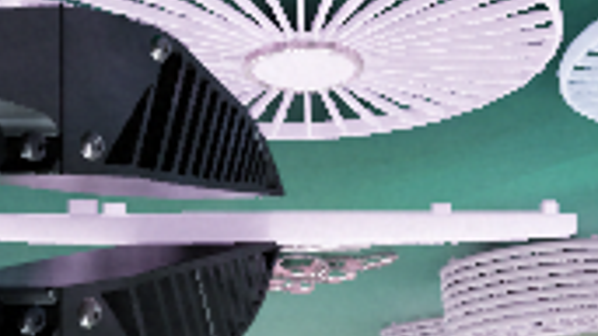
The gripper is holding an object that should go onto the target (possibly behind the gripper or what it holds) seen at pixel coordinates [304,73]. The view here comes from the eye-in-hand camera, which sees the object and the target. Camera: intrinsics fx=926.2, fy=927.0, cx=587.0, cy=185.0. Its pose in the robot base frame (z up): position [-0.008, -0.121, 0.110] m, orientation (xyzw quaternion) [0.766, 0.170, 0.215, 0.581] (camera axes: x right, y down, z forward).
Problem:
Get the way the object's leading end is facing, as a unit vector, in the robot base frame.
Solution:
[0.00, 0.25, -0.97]
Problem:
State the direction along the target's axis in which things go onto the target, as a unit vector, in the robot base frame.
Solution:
[0.00, 0.00, -1.00]
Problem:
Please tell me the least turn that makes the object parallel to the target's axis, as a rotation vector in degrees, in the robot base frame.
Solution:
[-14, 0, 0]
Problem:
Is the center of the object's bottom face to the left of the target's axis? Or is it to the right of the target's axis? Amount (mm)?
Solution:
1 mm left
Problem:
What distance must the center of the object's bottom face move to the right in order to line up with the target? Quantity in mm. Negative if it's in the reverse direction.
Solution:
+1
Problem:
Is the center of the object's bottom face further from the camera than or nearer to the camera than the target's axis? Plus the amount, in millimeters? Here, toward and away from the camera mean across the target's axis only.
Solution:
Hard to tell from this view: somewhere between 4 mm nearer and 7 mm further. A closer look or another angle would help.
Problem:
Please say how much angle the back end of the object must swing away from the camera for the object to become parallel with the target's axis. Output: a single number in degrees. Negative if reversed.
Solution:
-14
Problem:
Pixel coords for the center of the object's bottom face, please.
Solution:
(309, 202)
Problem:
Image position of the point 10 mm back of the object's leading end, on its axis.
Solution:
(309, 240)
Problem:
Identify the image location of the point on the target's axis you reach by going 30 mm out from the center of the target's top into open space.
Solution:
(311, 180)
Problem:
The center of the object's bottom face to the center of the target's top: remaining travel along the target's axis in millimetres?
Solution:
35 mm
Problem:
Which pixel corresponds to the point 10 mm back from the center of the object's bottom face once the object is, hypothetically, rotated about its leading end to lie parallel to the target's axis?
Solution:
(312, 239)
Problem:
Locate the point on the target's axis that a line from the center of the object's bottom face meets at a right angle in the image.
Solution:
(312, 198)
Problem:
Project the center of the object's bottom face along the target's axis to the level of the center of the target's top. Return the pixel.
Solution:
(301, 79)
